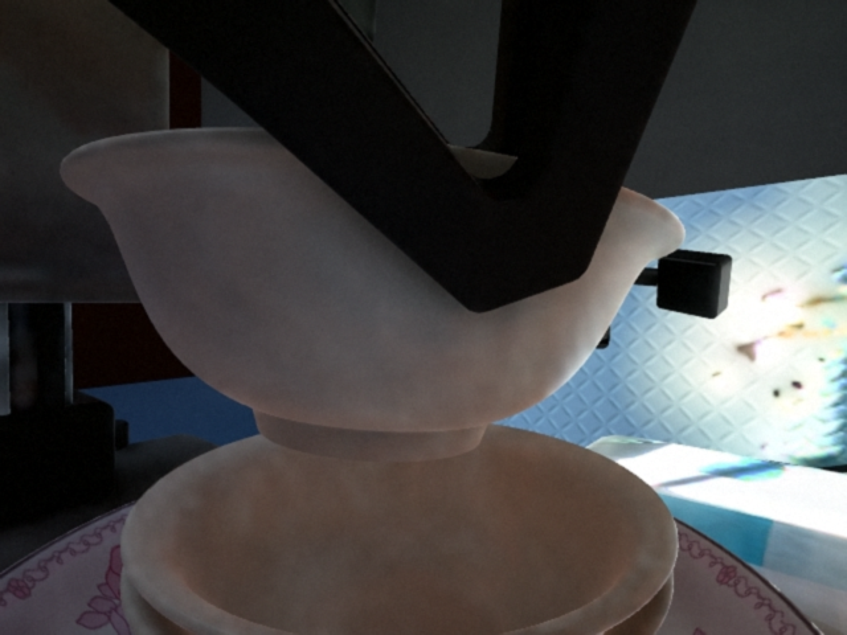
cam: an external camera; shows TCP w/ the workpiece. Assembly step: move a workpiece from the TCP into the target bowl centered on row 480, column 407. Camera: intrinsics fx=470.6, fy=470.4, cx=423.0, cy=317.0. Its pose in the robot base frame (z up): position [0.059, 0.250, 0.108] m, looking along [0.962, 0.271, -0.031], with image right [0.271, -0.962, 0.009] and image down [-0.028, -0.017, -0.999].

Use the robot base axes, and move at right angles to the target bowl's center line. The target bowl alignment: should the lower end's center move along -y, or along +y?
-y
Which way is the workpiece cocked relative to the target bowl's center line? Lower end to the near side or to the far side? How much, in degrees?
Near side, 1°
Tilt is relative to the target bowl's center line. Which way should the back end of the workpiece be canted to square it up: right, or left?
It should be canted left.
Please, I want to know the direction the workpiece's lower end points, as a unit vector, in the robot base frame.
[-0.04, 0.07, -1.00]
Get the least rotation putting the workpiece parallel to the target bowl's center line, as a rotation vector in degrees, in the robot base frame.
[-4, -2, 0]
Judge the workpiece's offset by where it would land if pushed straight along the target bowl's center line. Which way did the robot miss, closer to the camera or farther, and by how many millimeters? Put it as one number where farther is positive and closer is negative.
-6.8 mm
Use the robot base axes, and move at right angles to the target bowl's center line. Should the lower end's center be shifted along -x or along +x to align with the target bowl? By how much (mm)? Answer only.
+x, 9.2 mm
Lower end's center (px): (371, 426)
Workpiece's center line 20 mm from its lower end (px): (379, 336)
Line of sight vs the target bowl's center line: 69°
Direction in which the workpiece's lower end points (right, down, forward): [-0.09, 1.00, 0.01]
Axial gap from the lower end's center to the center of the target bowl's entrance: 14.7 mm
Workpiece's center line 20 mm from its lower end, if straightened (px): (372, 336)
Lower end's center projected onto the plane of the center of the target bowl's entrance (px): (371, 492)
